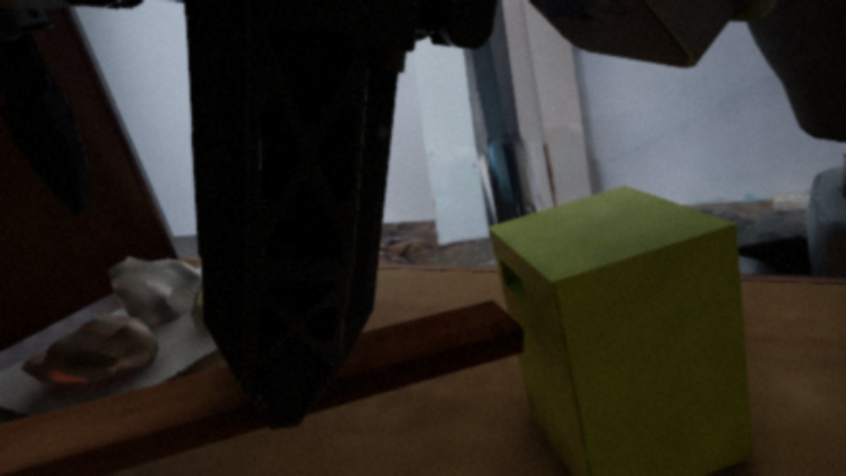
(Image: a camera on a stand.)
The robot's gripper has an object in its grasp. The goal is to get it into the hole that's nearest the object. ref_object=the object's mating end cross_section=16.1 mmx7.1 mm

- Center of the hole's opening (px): (513, 282)
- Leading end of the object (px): (507, 325)
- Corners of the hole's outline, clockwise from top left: (499, 257), (521, 279), (528, 309), (505, 284)
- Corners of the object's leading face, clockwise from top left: (491, 298), (524, 328), (523, 354), (491, 322)
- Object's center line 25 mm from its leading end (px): (413, 350)
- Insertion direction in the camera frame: [0.95, -0.29, 0.10]
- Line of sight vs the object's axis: 65 degrees
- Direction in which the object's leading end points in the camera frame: [0.93, -0.19, 0.33]
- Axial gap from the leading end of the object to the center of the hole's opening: 5.0 mm
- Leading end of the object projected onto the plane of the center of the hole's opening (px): (525, 319)
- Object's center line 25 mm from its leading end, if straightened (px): (411, 356)

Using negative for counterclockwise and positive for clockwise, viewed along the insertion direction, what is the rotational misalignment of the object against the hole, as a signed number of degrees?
+7°

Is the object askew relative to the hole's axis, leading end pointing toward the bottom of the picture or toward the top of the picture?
Down

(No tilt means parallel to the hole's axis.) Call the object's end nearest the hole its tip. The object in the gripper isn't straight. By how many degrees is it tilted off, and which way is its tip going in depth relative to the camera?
14°, tip away from the camera

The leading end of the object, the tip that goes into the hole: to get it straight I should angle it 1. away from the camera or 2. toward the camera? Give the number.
2
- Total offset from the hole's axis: 9.6 mm
